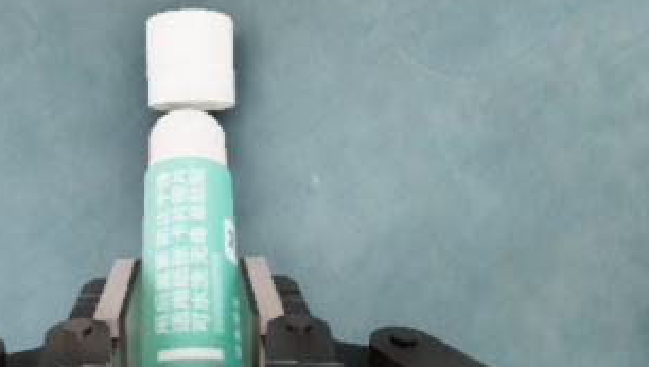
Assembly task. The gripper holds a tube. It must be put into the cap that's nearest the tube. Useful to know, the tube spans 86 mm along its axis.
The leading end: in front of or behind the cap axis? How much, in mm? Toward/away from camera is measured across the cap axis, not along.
Hard to tell from this view: somewhere between 5 mm in front and 16 mm behind. I'd look again from closer, or from another side.

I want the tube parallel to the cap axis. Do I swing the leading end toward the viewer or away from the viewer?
toward

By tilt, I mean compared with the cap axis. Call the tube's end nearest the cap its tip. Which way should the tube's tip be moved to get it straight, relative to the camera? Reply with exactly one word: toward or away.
toward

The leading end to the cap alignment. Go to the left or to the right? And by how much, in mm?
2 mm right

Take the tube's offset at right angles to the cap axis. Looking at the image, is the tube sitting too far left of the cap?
Yes
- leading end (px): [187, 128]
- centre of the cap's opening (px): [191, 106]
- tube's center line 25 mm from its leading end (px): [188, 204]
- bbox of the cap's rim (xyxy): [155, 101, 228, 111]
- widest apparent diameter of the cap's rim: 73 px
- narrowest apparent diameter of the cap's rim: 9 px
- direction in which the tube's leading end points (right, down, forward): [-0.03, -0.88, 0.47]
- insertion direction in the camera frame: [-0.03, -1.00, -0.02]
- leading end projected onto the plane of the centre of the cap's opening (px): [186, 105]
